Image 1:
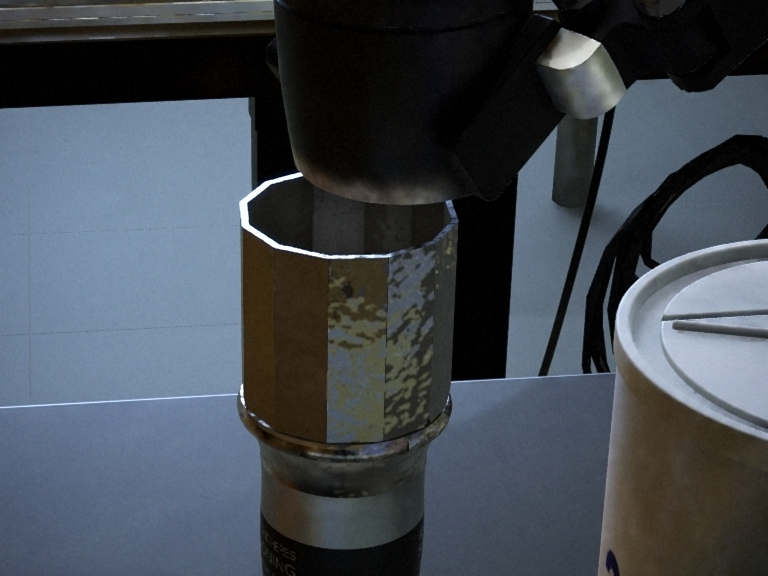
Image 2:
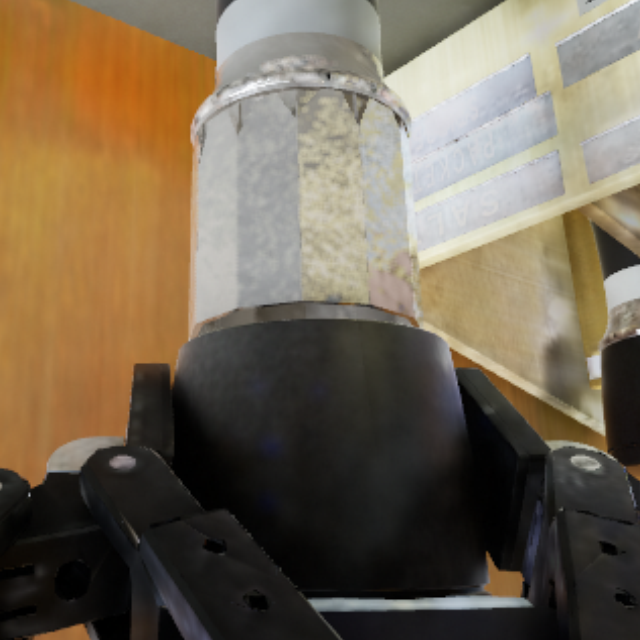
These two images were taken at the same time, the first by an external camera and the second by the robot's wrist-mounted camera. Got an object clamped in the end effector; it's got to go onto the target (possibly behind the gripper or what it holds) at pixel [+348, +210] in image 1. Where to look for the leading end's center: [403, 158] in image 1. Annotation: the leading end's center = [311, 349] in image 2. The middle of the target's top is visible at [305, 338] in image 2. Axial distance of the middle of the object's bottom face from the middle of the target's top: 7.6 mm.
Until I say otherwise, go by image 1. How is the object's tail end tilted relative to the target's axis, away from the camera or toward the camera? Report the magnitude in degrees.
2° toward
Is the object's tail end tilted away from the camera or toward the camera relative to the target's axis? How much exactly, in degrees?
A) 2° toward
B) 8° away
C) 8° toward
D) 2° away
A
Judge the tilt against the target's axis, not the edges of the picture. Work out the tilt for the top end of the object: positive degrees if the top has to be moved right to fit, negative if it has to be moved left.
+2°
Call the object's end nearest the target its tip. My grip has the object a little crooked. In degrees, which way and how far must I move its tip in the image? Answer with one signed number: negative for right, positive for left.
2°
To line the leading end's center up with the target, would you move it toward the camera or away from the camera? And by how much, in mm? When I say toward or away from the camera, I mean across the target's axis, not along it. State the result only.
14 mm toward
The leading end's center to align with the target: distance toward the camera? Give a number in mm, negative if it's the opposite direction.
14
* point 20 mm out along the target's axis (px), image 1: [351, 129]
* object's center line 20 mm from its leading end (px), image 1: [403, 79]
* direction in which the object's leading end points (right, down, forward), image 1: [0.01, 0.87, 0.49]
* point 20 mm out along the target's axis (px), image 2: [308, 431]
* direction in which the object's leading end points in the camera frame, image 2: [-0.01, -0.96, 0.29]
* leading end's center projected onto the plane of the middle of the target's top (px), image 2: [309, 312]
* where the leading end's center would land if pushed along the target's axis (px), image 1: [402, 188]
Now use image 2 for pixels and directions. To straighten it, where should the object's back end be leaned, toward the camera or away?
It should be leaned toward the camera.
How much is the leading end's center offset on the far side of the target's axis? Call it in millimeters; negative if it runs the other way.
-18
